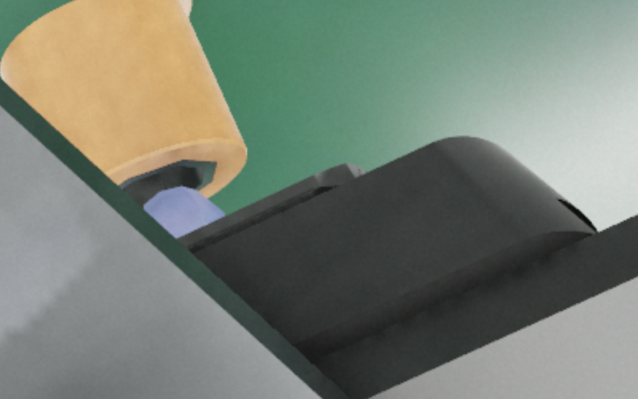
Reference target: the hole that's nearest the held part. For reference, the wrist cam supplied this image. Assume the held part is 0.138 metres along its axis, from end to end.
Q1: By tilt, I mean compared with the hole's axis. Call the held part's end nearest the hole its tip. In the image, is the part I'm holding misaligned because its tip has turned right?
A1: Yes
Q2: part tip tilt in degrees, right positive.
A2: 3
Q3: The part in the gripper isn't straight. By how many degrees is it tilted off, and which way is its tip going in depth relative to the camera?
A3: 14°, tip away from the camera
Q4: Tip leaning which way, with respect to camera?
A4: Away from the camera.
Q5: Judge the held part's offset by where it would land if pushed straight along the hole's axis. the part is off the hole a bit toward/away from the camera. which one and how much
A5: away, 1.7 mm
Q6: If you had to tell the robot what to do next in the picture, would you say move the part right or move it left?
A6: I'd say move it left.
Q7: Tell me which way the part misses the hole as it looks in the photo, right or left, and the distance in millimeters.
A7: Right, 2.2 millimeters
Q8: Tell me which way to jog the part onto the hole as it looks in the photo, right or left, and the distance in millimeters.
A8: Left, 2.2 millimeters
